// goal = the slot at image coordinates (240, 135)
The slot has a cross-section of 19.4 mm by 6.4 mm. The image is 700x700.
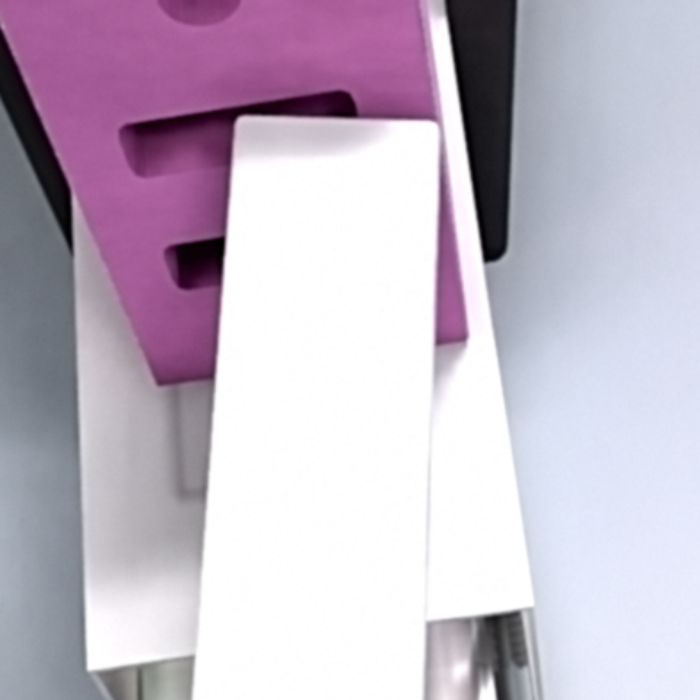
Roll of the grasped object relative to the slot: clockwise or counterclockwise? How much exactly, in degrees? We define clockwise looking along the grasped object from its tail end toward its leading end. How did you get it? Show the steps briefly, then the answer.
Across its leading end, its midline runs from (236, 125) to (440, 131)
Matched to the slot, that would run from (238, 134) to (439, 122)
So it's rolled about 7° clockwise
Final answer: Clockwise, 7°
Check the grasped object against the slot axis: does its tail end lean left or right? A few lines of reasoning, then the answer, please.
Leading end at (338, 128)
30 mm back along its center line: (320, 469)
If it were straight, that would be at (367, 451)
The difference has a component of 47.7 px left
At about 13.86 px/mm, that's 47.7 / 13.86 = 3.4 mm
Its tail end leans asin(3.4 / 30) = 7° that way, so its leading end points right
Final answer: Left
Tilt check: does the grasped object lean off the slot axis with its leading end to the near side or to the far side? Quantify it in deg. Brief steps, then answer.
If it were straight, the grasped object would be seen about 47° from end-on
It's seen about 52° from end-on
Its tail end leans 52 - 47 = 5° to the far side, so its leading end points to the near side
Final answer: Near side, 5°
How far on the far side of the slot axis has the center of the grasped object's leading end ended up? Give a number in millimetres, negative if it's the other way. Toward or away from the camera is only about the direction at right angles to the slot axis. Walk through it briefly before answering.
Leading end at (338, 128), slot at (240, 135)
Gap along the axis ≈ 3.7 mm
Pushed straight in, it lands at (334, 92)
Its miss has a component of 36.6 px to the near side
Scale that way ≈ 9.15 px/mm
Offset = 36.6 / 9.15 = 4.0 mm
Final answer: -4.0
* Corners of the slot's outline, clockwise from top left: (113, 125), (352, 87), (364, 144), (134, 180)
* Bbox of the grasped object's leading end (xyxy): [234, 112, 440, 144]
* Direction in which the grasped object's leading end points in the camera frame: [0.03, -0.94, 0.33]
